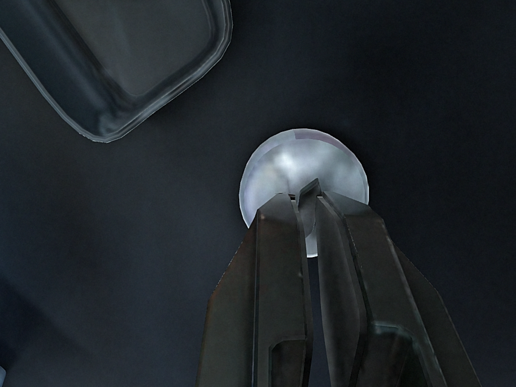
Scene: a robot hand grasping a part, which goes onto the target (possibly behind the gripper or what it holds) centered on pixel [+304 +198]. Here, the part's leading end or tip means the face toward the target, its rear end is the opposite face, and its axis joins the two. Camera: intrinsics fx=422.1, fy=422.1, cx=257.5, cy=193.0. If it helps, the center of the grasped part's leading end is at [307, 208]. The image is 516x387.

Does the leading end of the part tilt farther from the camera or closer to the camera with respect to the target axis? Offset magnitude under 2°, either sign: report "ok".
Closer

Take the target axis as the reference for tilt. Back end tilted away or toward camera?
away

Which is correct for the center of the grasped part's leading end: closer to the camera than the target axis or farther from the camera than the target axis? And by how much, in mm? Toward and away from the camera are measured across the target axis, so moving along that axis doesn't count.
Farther, 0.6 mm
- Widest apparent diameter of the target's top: 128 px
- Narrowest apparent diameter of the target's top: 122 px
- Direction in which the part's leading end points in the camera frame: [0.02, -0.52, 0.85]
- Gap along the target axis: 7.8 mm
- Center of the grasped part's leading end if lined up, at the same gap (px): [306, 206]
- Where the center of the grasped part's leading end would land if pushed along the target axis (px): [304, 200]
